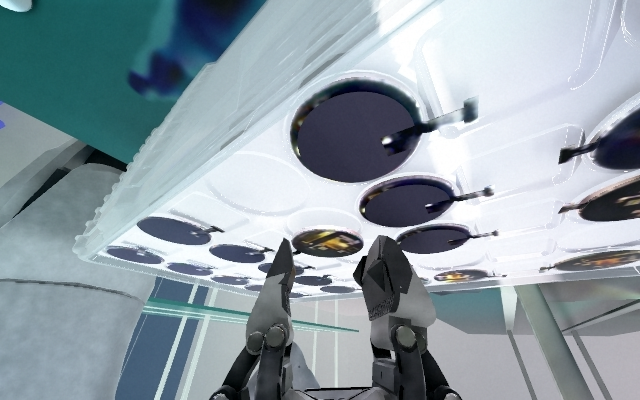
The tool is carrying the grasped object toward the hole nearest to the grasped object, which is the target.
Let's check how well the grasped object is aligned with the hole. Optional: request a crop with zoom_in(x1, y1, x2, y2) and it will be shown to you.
zoom_in(240, 150, 410, 320)
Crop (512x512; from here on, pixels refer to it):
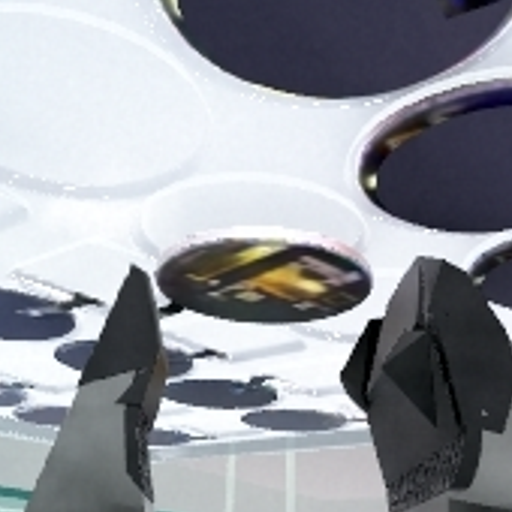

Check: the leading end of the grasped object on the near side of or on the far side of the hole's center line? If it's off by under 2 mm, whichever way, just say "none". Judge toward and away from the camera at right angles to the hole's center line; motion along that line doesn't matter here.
far side

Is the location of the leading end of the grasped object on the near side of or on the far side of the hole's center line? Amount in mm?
far side, 5.6 mm

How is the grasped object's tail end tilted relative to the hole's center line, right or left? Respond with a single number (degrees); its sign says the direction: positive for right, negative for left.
0
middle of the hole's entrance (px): (250, 242)
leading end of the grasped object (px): (263, 274)
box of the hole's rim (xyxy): [133, 182, 368, 286]
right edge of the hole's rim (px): (367, 246)
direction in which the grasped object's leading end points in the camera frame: [0.04, -0.83, 0.56]
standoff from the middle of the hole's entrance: 4.7 mm
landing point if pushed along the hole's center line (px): (263, 254)
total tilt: 0 degrees
